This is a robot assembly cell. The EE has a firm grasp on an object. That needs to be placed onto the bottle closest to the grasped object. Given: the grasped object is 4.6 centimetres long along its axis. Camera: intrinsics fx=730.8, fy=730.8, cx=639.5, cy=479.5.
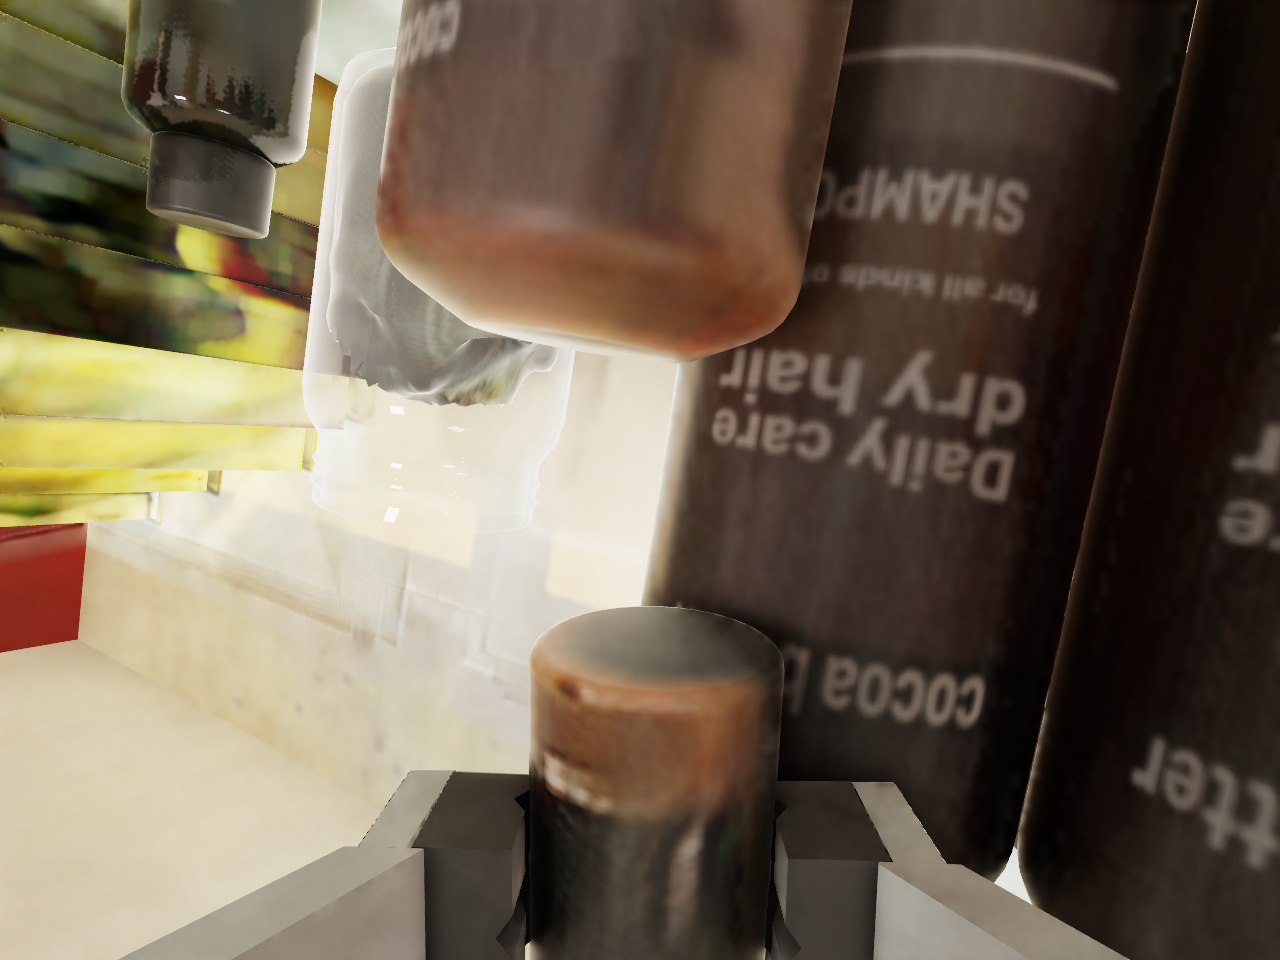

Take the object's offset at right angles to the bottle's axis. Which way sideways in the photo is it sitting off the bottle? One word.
right
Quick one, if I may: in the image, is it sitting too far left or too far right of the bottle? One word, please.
right
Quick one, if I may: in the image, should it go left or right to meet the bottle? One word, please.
left
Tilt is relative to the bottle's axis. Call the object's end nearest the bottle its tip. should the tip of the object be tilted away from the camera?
yes
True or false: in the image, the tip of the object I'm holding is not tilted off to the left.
False
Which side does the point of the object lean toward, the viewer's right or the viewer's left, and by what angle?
The viewer's left, 7.3°
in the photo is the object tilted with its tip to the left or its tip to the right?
left
